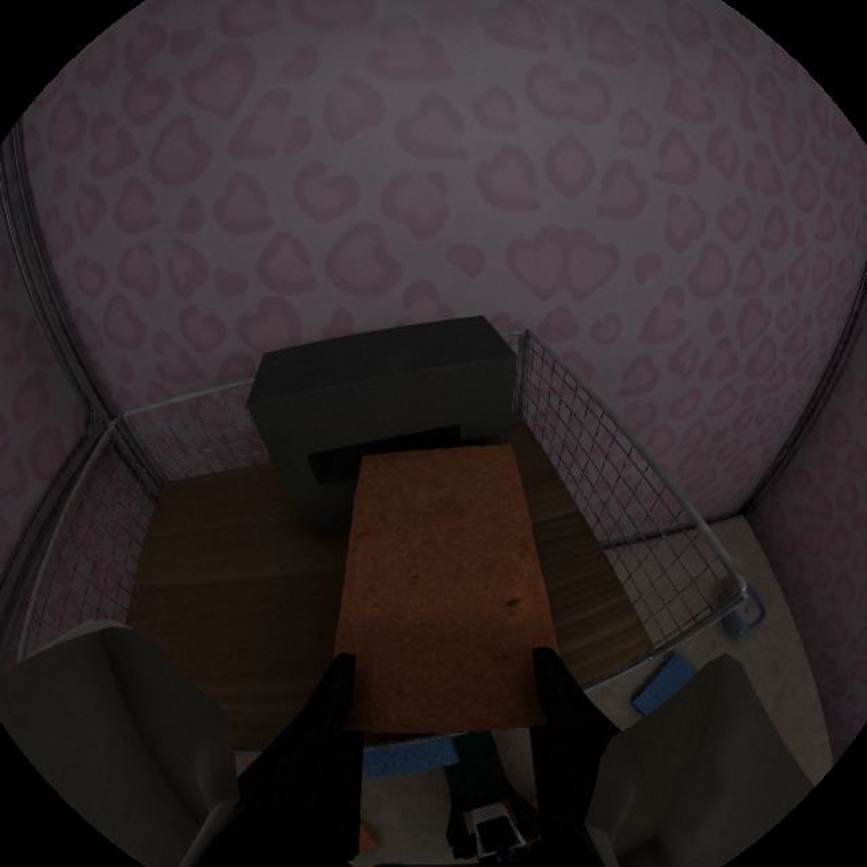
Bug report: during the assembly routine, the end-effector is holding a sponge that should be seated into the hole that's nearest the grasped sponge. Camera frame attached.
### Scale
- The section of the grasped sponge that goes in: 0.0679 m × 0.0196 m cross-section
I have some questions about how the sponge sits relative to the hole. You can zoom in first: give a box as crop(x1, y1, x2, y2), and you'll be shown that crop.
crop(150, 320, 640, 810)
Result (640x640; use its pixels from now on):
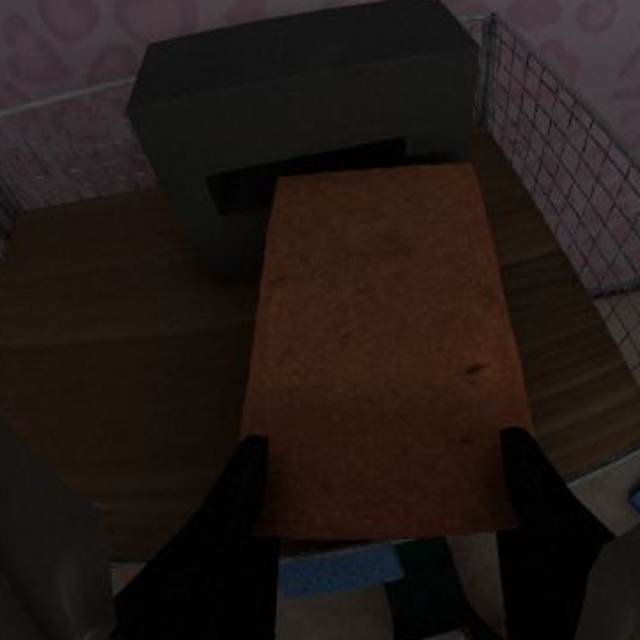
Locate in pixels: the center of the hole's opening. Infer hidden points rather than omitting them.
[308, 179]
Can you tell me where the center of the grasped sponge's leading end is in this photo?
[375, 184]
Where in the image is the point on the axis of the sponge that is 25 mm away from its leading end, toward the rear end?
[377, 240]
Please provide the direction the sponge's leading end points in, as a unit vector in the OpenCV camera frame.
[-0.02, -0.65, 0.76]
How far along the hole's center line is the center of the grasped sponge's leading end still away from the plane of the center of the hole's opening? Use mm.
7.5 mm
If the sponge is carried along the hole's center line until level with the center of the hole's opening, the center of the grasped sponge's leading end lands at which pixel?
[370, 169]
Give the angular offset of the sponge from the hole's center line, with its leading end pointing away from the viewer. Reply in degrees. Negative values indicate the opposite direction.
2
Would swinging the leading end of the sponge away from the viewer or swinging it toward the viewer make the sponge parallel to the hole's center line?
Toward
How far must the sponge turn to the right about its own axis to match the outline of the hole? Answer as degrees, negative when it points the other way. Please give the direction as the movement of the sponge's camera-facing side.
1
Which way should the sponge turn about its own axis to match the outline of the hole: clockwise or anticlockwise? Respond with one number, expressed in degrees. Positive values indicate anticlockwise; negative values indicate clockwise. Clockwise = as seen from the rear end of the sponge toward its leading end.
-1
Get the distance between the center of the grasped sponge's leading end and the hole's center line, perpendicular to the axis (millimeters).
22.6
